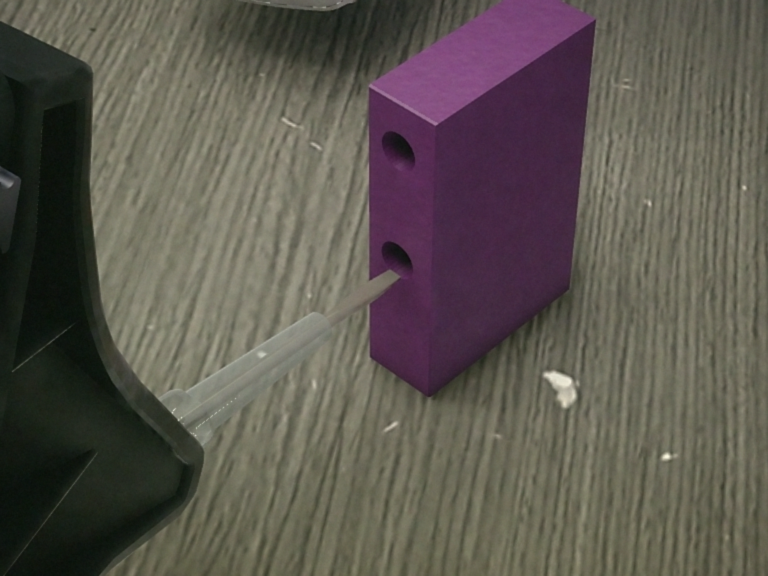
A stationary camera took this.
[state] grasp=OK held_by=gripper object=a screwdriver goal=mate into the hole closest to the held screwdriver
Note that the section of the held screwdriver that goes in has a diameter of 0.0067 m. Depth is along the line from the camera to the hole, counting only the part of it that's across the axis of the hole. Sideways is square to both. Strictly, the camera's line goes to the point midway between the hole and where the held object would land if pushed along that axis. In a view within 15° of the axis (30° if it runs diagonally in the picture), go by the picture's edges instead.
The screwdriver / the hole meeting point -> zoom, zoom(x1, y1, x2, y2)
zoom(250, 210, 440, 400)
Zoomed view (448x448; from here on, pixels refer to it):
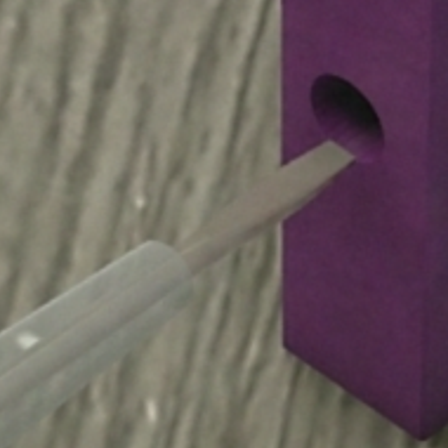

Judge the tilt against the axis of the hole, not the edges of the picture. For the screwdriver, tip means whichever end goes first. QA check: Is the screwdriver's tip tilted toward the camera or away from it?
The tip is tilted 10.1° away from the camera.
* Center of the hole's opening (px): (347, 118)
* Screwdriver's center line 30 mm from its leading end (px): (111, 312)
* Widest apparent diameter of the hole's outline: 102 px
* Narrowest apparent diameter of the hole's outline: 55 px
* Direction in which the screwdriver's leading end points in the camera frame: [0.61, -0.43, 0.67]
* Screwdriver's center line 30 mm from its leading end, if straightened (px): (83, 336)
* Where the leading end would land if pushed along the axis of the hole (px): (360, 138)
